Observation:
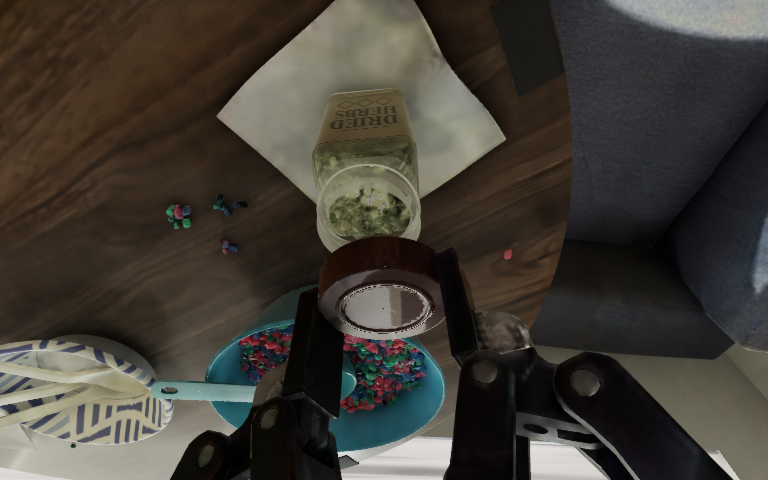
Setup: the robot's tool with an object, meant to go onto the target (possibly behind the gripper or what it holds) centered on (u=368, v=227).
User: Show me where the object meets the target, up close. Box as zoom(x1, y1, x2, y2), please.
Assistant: zoom(250, 120, 490, 360)
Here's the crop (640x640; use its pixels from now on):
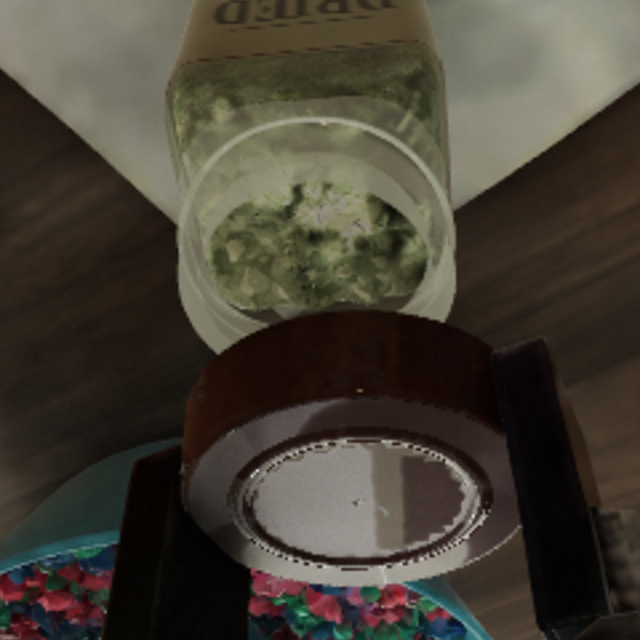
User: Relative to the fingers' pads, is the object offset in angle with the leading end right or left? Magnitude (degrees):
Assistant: right, 2 degrees
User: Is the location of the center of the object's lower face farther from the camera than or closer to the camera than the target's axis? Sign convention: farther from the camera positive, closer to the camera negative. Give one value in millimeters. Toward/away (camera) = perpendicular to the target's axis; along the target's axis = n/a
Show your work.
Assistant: Leading end at (357, 423), target at (317, 285)
Gap along the axis ≈ 14.2 mm
Pushed straight on, it lands at (354, 355)
Its miss has a component of 71.0 px farther from the camera
Scale that way ≈ 5.73 px/mm
Offset = 71.0 / 5.73 = 12.4 mm
Final answer: 12.4
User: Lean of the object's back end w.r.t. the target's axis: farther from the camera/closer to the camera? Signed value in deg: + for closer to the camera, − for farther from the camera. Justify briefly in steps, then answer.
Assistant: Leading end at (357, 423)
10 mm back along its center line: (359, 488)
If it were straight, that would be at (360, 478)
The difference has a component of 10.4 px farther from the camera
At about 5.63 px/mm, that's 10.4 / 5.63 = 1.8 mm
Its back end leans asin(1.8 / 10) = 10° that way, so its leading end points closer to the camera
Final answer: -10
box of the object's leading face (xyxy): [187, 307, 526, 513]
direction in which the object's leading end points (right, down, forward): [-0.03, -0.74, 0.68]
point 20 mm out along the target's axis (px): (316, 381)
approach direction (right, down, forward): [-0.03, -0.60, 0.80]
